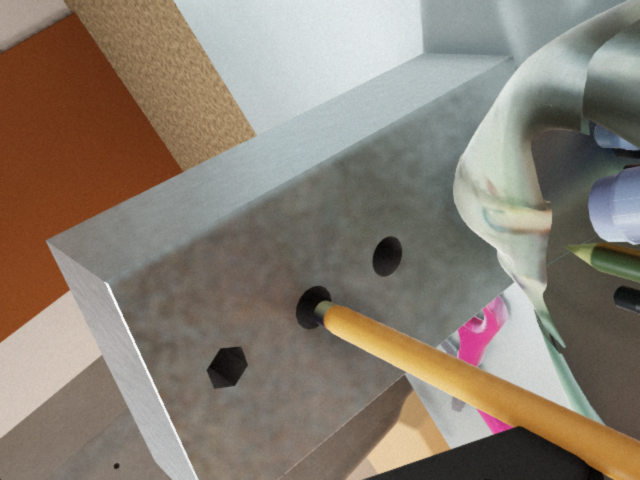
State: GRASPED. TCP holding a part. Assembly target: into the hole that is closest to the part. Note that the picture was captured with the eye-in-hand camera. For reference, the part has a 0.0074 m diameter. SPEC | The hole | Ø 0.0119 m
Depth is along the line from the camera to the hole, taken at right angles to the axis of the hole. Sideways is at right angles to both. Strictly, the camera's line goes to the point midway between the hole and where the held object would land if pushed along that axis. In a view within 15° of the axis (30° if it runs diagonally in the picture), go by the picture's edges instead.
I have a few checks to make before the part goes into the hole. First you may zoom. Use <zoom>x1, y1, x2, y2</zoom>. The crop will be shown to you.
<zoom>210, 230, 370, 390</zoom>
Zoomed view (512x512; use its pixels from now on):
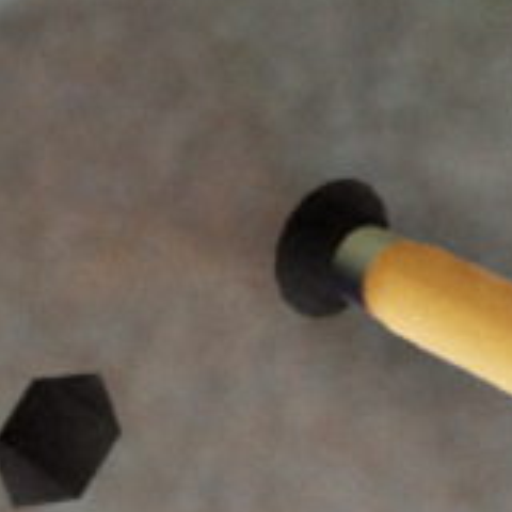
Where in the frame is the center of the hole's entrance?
(332, 248)
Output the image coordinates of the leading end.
(355, 260)
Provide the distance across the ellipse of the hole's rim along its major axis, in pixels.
146 px
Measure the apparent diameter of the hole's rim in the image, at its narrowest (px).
104 px
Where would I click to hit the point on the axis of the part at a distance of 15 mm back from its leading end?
(470, 316)
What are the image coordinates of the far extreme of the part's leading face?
(381, 273)
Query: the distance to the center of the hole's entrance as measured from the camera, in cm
17.6 cm
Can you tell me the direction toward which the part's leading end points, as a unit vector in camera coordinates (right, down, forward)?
[-0.59, -0.21, 0.78]
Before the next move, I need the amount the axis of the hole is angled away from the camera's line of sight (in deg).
44 deg
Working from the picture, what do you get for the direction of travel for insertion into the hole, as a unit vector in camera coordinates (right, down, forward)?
[-0.63, -0.23, 0.74]
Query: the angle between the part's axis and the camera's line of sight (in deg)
41 deg
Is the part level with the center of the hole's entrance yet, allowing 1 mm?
Yes
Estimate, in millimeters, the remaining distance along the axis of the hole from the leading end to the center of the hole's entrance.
1 mm
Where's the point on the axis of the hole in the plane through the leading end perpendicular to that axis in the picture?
(337, 251)
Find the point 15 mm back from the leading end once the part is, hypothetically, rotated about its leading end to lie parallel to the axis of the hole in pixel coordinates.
(477, 320)
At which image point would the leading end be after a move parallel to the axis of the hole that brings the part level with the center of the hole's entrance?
(350, 257)
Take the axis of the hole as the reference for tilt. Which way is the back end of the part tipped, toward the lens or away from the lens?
Toward the lens
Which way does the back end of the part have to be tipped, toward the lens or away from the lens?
Away from the lens
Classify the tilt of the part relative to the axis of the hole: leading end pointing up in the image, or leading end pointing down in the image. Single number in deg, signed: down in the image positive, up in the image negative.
0
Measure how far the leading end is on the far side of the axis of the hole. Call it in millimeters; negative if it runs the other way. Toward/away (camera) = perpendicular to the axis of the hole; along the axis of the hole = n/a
2
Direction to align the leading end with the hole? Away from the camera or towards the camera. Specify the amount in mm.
Towards, 2 mm
